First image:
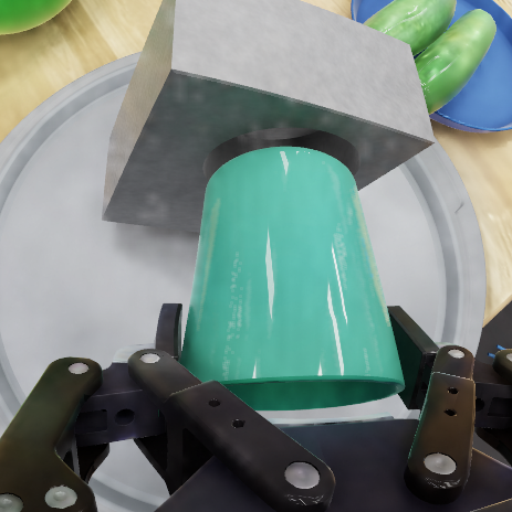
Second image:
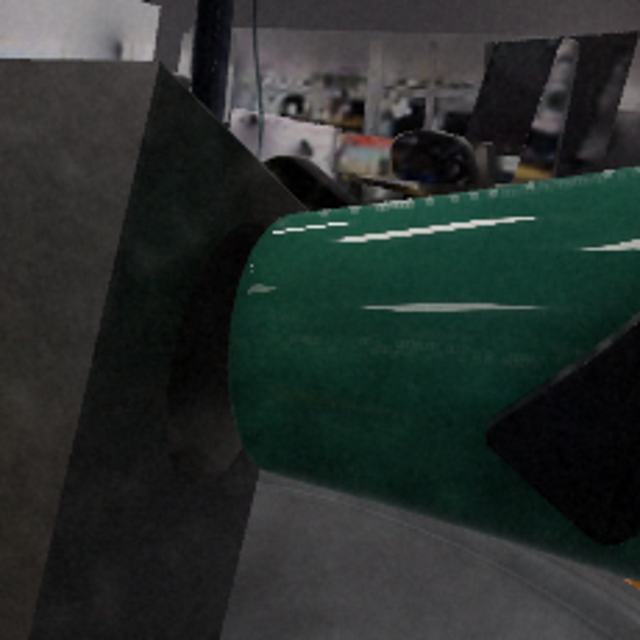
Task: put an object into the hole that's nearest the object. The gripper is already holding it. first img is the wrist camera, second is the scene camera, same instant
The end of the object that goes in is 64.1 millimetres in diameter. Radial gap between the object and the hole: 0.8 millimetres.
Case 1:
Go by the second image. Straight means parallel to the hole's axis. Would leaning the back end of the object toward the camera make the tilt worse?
Yes
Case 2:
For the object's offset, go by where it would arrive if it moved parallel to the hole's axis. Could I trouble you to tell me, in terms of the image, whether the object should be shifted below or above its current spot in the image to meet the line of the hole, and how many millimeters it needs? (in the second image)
Below, 6.2 mm
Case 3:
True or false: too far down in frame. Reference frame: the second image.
False
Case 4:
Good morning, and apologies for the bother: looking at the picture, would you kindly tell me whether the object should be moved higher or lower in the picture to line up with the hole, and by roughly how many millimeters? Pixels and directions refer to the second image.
Lower, by 6.2 mm
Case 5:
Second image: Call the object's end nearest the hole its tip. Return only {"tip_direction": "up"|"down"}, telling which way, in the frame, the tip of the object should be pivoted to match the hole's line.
{"tip_direction": "up"}
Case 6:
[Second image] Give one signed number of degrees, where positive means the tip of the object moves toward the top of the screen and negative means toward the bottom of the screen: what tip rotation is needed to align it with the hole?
6.4
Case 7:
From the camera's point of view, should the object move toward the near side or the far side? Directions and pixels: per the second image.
Toward the far side.
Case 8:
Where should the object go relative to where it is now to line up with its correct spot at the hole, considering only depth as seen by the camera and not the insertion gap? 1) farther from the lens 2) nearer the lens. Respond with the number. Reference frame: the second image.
1
